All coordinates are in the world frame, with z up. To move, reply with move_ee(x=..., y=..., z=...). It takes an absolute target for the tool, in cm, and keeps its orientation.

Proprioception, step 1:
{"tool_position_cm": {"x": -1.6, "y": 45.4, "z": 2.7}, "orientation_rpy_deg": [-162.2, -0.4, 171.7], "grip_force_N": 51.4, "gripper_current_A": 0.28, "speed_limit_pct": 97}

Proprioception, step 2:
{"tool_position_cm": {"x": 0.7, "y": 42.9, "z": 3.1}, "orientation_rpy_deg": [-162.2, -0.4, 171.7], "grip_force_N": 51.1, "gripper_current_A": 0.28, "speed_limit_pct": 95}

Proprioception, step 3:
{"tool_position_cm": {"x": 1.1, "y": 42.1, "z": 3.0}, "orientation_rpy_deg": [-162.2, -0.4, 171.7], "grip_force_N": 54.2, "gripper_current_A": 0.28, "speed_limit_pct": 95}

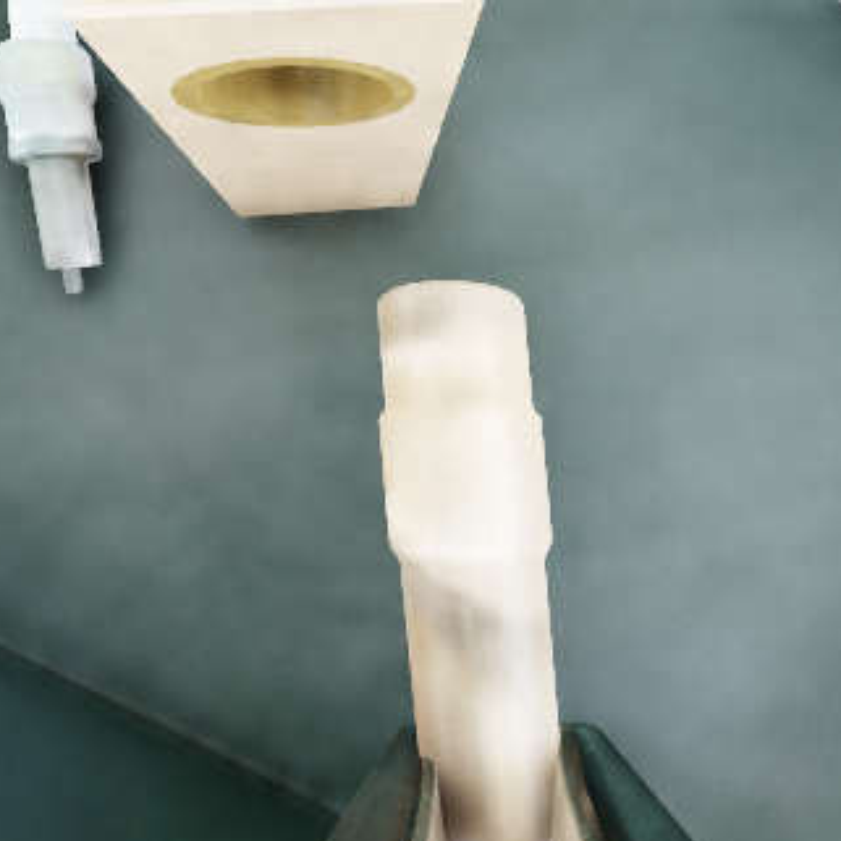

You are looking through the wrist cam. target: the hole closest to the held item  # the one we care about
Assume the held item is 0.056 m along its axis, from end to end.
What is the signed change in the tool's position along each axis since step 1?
{"x": 2.7, "y": -3.3, "z": 0.3}

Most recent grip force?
54.2 N
